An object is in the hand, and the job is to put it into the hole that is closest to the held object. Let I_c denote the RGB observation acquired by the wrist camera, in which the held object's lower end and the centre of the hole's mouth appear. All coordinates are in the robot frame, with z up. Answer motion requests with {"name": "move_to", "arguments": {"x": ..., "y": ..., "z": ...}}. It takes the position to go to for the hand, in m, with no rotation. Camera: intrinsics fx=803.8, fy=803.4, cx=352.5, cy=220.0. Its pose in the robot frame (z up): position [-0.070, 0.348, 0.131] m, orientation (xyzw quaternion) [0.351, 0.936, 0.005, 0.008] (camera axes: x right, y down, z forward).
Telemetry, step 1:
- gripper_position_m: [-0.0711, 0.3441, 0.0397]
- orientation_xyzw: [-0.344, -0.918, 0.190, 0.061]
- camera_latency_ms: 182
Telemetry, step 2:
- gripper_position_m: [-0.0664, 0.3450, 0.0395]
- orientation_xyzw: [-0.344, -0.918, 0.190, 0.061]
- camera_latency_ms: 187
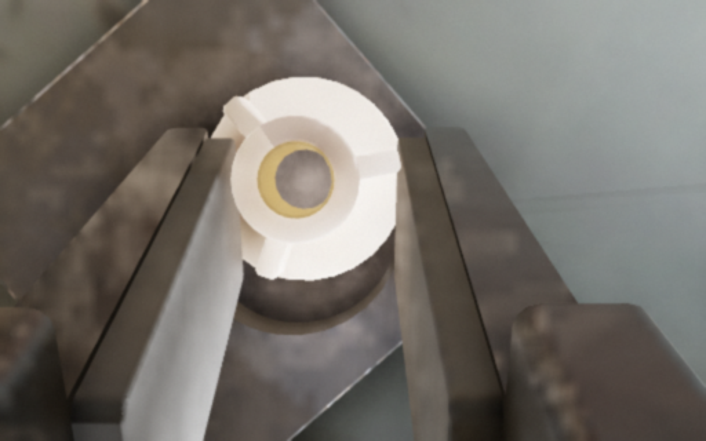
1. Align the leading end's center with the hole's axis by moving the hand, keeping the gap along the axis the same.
{"name": "move_to", "arguments": {"x": -0.0613, "y": 0.3478, "z": 0.0395}}
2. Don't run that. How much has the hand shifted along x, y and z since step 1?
[0.0047, 0.0009, -0.0002]
